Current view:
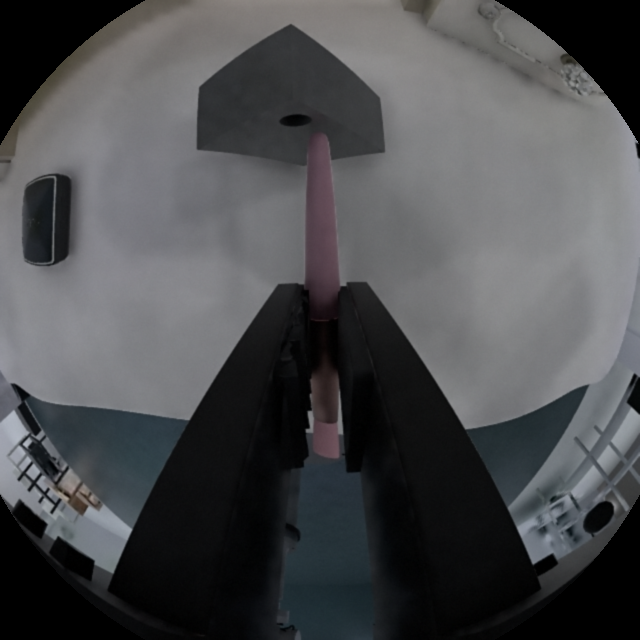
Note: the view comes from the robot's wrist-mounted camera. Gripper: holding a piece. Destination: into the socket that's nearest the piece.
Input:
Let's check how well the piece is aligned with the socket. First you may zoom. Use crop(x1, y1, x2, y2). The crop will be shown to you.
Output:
crop(260, 70, 400, 210)
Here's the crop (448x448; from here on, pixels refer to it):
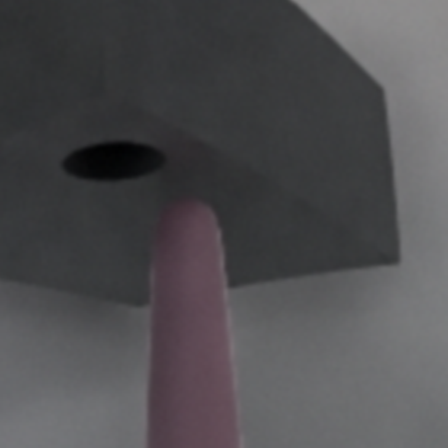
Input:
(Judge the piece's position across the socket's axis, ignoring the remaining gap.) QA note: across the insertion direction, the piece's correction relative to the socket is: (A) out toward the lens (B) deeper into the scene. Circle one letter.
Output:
A
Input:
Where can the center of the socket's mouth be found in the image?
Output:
[114, 162]
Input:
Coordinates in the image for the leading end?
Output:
[186, 202]
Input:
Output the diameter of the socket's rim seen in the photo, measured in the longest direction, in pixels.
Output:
106 px
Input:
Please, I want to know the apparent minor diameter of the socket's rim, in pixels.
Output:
39 px
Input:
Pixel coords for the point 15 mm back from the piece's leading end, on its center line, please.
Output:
[190, 356]
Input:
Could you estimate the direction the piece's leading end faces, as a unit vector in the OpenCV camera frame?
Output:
[-0.03, -0.93, -0.35]
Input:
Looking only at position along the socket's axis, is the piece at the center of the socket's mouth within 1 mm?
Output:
no
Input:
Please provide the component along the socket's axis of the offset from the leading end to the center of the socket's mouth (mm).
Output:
2.9 mm
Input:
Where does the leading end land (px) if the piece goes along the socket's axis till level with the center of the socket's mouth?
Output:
[184, 175]
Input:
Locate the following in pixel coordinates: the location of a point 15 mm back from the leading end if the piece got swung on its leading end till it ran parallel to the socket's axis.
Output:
[194, 357]
